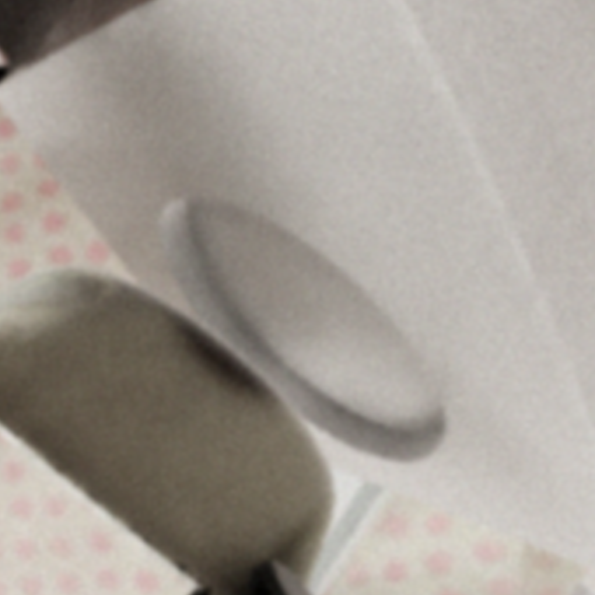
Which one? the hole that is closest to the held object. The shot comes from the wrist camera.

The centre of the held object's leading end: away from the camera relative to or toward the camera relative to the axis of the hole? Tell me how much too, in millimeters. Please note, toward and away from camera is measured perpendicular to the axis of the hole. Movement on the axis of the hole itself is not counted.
Can't tell exactly from this view: probably between 14.0 mm toward and 4.0 mm toward. I'd look again from closer, or from another side.

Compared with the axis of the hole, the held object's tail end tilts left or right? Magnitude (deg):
Right, 4°

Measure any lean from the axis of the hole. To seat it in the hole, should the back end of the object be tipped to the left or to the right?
left
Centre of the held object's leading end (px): (207, 365)
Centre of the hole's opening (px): (293, 340)
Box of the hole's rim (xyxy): [159, 197, 444, 461]
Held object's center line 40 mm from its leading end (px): (94, 505)
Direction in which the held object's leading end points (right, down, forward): [0.61, -0.75, 0.26]
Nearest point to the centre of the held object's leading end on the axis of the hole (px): (236, 402)
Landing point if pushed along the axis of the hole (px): (267, 302)
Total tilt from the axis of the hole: 4°
